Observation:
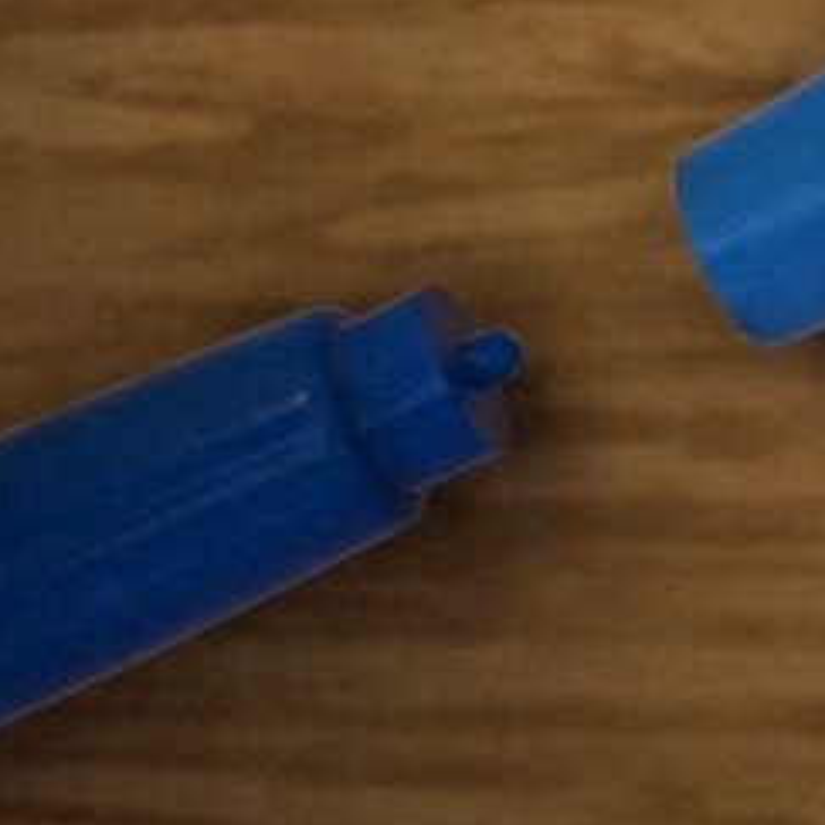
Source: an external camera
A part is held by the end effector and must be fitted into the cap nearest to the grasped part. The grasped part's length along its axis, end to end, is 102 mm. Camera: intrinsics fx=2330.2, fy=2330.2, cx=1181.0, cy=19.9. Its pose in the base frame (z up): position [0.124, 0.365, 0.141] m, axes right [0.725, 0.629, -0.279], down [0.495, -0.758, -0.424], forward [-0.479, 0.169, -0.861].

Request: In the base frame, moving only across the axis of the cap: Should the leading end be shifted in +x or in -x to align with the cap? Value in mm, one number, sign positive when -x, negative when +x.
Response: 0
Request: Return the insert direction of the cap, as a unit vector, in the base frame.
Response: [0.48, 0.88, 0.00]
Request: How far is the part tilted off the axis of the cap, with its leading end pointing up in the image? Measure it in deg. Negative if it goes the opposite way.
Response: -1.2
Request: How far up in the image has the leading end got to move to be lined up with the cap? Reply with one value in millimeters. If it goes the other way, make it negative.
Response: 0
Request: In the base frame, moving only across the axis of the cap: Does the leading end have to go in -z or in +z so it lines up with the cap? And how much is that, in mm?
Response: 0 mm
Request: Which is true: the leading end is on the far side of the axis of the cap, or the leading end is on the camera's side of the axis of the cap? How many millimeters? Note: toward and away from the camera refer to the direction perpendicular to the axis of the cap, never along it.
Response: 0 mm
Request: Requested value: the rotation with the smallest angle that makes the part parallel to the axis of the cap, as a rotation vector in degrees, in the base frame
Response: [7, -4, -3]
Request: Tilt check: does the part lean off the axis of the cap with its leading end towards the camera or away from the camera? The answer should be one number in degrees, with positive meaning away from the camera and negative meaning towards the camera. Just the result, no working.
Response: 8.3
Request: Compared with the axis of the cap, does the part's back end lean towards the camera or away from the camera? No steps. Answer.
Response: towards
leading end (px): (520, 344)
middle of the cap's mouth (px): (726, 250)
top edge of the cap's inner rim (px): (684, 162)
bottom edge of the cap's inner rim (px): (768, 338)
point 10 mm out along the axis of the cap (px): (594, 313)
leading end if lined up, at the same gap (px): (522, 348)
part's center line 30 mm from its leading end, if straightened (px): (134, 528)
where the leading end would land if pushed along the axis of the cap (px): (724, 246)
